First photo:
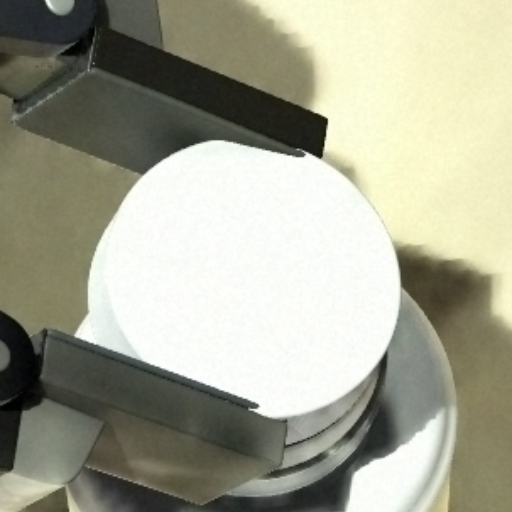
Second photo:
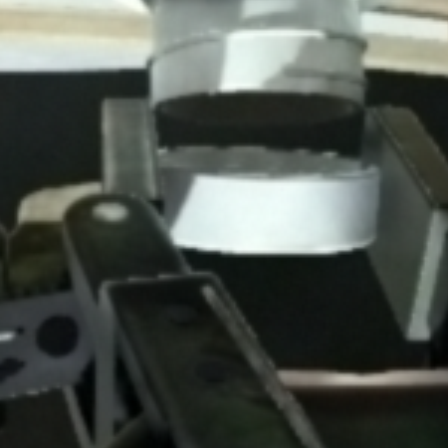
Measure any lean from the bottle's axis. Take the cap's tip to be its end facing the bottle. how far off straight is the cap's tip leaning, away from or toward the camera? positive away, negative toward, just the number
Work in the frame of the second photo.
-14°
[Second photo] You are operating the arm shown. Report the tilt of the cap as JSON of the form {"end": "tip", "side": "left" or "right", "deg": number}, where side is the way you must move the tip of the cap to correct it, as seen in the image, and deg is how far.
{"end": "tip", "side": "left", "deg": 2}
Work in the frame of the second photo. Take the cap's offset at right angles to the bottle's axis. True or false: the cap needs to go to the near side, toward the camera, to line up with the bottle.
False
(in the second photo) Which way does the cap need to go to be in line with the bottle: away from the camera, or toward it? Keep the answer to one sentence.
It needs to go away from the camera.
